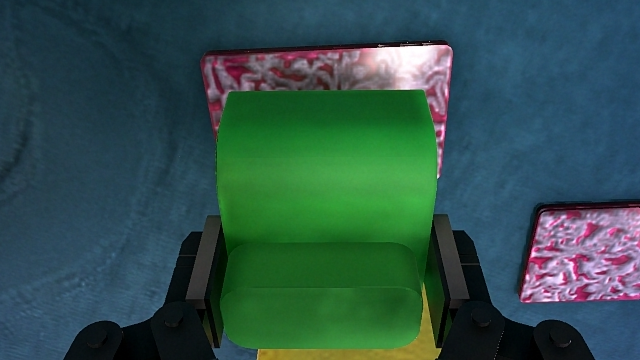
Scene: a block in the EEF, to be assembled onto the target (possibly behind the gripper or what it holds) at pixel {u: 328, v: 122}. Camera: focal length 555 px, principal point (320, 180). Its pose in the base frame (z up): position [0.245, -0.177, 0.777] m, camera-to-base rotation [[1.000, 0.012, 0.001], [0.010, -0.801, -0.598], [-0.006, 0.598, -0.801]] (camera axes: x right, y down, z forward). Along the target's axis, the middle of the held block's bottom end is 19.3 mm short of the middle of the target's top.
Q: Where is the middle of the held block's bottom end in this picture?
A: (327, 166)
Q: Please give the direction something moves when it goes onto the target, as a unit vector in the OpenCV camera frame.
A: [0.01, -0.60, 0.80]
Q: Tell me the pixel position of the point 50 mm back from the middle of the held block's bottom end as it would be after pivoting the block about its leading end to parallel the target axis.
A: (327, 268)
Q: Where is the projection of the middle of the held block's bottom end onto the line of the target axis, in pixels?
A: (329, 151)
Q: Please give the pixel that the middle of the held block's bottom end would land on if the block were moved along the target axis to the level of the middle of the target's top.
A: (326, 137)
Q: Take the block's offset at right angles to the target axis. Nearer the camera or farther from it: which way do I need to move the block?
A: Nearer the camera.
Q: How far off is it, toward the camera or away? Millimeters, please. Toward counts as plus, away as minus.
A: -7 mm
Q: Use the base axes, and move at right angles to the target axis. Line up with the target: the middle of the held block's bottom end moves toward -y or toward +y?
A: +y
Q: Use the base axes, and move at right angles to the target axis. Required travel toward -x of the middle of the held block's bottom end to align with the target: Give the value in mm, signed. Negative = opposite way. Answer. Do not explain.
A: -1
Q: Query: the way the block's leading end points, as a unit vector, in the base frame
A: [0.01, 0.02, -1.00]
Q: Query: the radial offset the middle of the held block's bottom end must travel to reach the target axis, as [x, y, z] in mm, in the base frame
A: [0.6, 6.8, 0.0]
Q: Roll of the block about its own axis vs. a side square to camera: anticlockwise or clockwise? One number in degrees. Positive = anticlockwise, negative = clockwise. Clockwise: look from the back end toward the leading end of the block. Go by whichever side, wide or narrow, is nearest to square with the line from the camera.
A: 1
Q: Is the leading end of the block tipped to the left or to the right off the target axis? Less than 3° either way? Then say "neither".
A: neither
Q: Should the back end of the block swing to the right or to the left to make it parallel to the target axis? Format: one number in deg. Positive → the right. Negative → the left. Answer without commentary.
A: 0
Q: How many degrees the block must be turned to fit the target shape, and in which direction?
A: 2° counterclockwise
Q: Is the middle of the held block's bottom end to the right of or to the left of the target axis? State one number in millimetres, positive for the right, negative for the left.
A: -1
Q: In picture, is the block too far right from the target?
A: No
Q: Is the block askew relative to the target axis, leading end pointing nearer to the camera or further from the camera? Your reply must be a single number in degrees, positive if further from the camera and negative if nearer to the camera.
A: -1
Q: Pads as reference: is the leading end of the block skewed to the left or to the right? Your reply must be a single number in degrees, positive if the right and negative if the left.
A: 0
